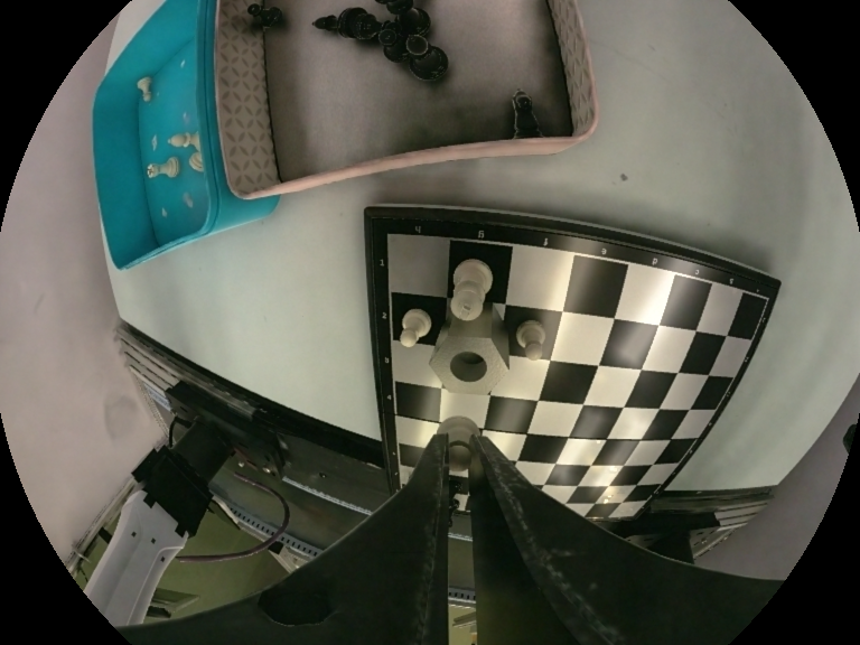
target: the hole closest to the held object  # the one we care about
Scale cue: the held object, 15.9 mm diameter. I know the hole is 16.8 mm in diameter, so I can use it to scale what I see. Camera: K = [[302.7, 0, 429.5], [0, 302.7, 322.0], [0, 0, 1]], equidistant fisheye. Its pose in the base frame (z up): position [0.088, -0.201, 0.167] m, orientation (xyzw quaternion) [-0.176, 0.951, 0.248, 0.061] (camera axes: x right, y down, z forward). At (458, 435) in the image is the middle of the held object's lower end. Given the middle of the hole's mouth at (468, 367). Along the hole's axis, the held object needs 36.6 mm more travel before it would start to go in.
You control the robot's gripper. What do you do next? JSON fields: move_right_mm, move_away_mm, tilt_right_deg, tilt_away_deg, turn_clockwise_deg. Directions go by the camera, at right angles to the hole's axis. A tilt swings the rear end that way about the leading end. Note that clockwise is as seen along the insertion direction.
{"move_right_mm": -0.8, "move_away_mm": -4.8, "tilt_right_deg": -4, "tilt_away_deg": 28, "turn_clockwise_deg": 0}
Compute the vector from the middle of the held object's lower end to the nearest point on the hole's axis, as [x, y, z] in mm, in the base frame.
[1.9, -4.4, 0.0]
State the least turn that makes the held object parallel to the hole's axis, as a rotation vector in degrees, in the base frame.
[-28, -3, 0]
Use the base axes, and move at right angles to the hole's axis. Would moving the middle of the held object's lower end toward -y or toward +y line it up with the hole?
-y
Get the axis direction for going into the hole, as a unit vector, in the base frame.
[0.00, 0.00, -1.00]
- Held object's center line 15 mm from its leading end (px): (458, 452)
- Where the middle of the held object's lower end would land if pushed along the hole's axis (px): (468, 376)
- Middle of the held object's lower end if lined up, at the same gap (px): (457, 426)
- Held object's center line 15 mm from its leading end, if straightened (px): (451, 468)
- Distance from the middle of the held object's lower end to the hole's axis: 4.8 mm
